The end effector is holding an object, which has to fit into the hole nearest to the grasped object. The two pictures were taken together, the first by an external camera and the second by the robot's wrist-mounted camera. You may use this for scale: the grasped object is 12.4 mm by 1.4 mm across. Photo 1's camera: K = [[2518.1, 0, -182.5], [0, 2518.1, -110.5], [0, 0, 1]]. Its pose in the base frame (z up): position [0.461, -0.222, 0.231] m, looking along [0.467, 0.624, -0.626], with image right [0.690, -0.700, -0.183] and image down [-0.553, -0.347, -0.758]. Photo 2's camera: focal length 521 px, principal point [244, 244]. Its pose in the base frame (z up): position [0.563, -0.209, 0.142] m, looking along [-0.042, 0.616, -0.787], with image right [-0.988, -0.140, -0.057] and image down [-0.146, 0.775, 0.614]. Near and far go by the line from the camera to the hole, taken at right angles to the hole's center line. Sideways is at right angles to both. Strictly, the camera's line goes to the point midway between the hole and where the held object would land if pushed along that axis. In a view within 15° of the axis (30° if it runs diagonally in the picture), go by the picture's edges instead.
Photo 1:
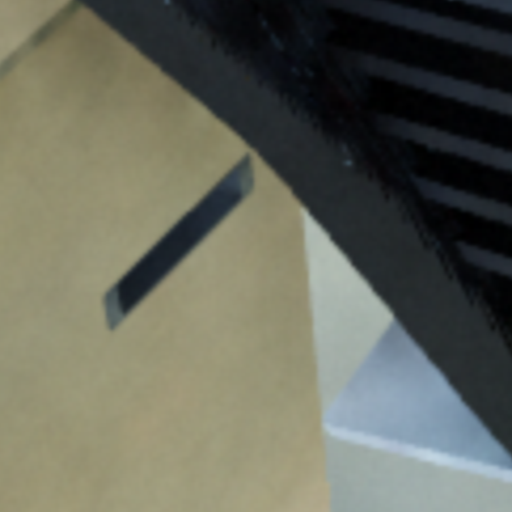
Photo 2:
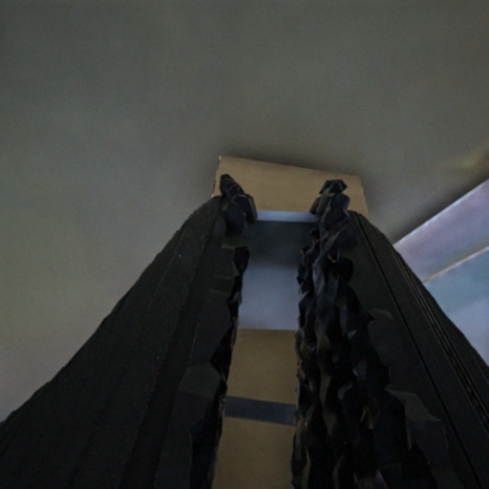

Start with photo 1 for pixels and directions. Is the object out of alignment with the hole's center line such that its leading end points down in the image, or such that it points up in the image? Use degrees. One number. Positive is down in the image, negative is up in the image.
+13
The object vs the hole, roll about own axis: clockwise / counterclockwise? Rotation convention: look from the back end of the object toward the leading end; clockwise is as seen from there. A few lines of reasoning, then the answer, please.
Across its leading end, its midline runs from [321, 429] to [408, 305]
Matched to the hole, that would run from [318, 423] to [411, 311]
So it's rolled about 5° counterclockwise
Final answer: counterclockwise
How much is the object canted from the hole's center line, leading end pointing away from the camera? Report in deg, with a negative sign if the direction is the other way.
+15
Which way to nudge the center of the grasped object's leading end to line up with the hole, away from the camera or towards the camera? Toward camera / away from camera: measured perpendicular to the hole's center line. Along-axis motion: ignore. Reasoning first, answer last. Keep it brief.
Photo 1: leading end at [365, 366], hole at [180, 240]
Photo 2: leading end at [260, 325], hole at [255, 409]
Let g be the gap along the axis, d the offset away from photo 1's camera, and s the offset downward in photo 1
s ≈ 1.5 mm
In photo 1 it looks 16.0 mm out along the axis: 0.88 g + 0.47 d = 16.0
In photo 2 it looks -2.8 mm across the axis (right is positive): -0.68 d + 0.73 s = -2.8
Solving: g = 15.1 mm, d = 5.7 mm
Final answer: towards
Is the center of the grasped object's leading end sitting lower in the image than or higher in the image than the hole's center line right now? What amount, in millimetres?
lower, 1.5 mm
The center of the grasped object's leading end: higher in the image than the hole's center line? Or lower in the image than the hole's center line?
lower
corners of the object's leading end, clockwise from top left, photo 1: [404, 298], [412, 312], [325, 436], [317, 422]
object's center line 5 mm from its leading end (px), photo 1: [421, 379]
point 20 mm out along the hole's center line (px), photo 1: [405, 364]
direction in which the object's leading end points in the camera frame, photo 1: [-0.63, -0.04, 0.77]
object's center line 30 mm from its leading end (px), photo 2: [282, 221]
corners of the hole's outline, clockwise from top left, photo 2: [215, 395], [296, 406], [297, 424], [213, 413]
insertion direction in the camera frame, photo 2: [-0.14, 0.78, 0.62]
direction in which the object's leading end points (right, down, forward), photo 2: [-0.06, 0.53, 0.85]
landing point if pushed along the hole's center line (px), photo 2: [247, 381]
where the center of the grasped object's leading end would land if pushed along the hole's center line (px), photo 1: [202, 275]
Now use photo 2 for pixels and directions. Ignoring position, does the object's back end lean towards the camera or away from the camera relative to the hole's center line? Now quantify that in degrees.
towards, 20°
